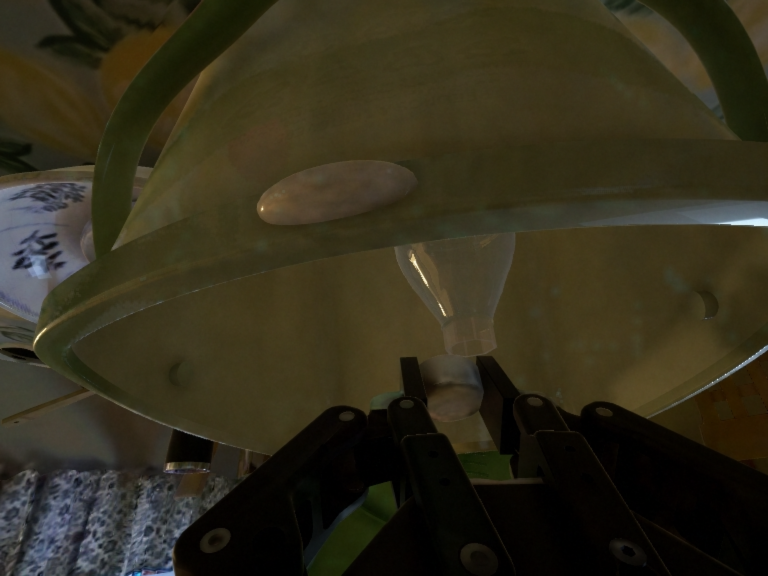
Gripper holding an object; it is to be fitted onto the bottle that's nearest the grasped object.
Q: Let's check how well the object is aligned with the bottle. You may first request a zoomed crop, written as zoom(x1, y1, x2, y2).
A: zoom(370, 250, 580, 460)
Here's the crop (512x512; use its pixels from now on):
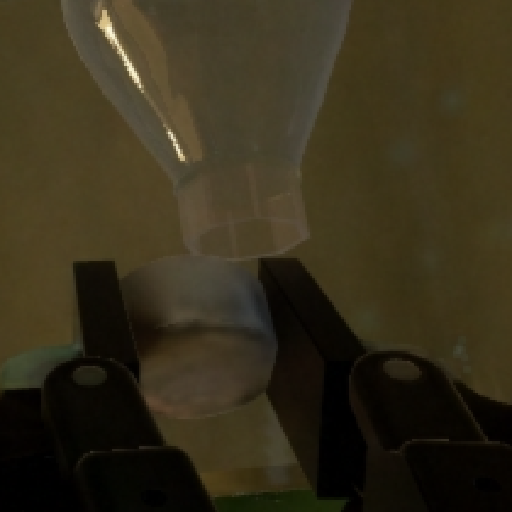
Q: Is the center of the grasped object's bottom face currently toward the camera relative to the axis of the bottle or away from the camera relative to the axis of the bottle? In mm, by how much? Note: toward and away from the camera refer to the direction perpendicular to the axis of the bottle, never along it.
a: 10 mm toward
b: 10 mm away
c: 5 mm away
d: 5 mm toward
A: d
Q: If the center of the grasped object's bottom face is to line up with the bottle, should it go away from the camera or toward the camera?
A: away
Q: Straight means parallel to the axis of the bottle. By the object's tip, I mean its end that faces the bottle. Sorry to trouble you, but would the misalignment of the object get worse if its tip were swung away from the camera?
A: Yes
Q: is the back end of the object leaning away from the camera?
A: no
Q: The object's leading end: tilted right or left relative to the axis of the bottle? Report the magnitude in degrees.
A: left, 2.8°
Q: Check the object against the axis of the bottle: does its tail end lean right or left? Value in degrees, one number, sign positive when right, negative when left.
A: 2.8
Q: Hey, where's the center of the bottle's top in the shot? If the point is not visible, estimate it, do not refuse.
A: (246, 240)
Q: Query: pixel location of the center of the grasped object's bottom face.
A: (184, 304)
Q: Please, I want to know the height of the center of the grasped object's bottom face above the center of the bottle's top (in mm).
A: 12 mm
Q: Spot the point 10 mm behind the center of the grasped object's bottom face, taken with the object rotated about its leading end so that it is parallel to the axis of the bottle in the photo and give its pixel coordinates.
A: (191, 362)
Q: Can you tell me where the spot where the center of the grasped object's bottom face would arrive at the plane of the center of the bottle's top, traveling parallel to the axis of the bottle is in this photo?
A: (176, 238)
